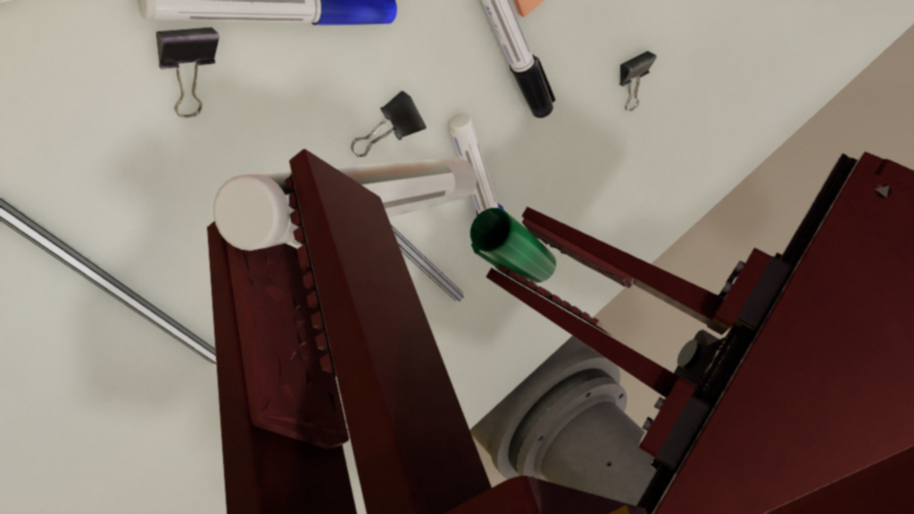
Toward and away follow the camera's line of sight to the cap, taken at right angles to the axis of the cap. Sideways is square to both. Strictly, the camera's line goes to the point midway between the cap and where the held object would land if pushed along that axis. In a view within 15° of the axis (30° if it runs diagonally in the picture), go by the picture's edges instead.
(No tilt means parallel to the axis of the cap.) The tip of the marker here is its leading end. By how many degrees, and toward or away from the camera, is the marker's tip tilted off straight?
24 degrees, away from the camera.
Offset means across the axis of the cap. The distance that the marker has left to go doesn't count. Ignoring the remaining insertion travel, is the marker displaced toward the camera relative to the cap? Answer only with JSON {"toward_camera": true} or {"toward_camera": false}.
{"toward_camera": false}
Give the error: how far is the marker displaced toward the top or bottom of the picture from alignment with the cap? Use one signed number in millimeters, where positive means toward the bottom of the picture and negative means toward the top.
-7 mm
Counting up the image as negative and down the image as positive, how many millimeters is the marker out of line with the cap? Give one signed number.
-7 mm
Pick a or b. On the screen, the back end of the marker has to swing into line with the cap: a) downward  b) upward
b
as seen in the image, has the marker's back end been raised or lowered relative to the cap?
it's been lowered.
